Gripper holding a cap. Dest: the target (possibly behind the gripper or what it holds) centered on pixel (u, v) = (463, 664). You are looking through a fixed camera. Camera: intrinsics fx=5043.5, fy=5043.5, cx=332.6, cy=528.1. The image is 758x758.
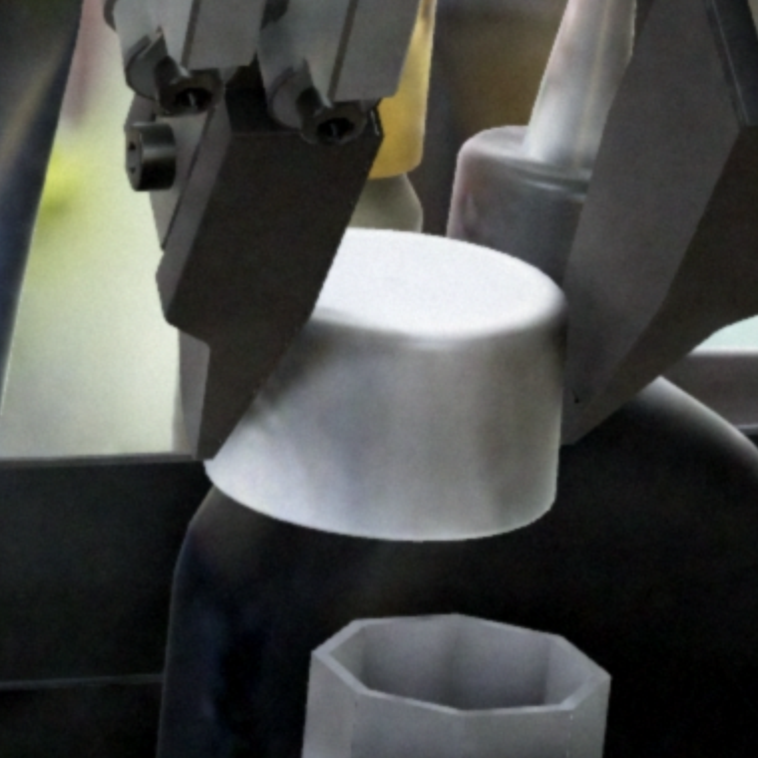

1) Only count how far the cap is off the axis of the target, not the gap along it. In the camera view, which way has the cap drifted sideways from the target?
To the left

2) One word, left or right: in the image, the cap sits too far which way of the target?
left

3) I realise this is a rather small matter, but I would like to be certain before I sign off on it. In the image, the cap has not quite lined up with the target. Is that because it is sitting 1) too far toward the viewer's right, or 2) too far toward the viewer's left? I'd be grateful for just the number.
2

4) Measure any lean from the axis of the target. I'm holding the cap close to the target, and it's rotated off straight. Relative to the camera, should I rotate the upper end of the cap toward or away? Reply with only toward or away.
away

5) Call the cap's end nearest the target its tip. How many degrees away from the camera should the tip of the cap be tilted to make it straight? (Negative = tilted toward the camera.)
-2°
